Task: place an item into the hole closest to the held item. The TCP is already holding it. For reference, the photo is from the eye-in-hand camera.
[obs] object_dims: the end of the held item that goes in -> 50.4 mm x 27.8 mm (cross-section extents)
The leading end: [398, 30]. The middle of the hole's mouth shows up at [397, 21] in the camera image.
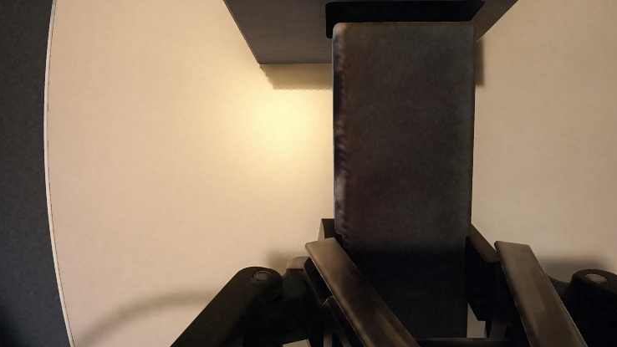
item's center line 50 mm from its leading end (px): [397, 162]
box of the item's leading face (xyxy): [332, 18, 478, 40]
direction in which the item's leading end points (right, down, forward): [-0.01, -0.99, -0.12]
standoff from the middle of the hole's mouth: 2.5 mm
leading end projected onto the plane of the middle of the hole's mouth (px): [398, 23]
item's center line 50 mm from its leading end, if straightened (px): [399, 162]

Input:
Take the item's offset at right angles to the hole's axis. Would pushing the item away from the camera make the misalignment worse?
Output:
Yes

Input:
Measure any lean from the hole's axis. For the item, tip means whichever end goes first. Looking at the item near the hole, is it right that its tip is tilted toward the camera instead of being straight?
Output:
Yes

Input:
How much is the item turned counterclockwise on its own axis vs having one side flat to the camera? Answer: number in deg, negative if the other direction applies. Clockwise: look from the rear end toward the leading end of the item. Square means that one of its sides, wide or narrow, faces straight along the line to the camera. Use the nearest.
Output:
-11

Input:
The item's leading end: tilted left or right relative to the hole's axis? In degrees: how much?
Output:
right, 1°
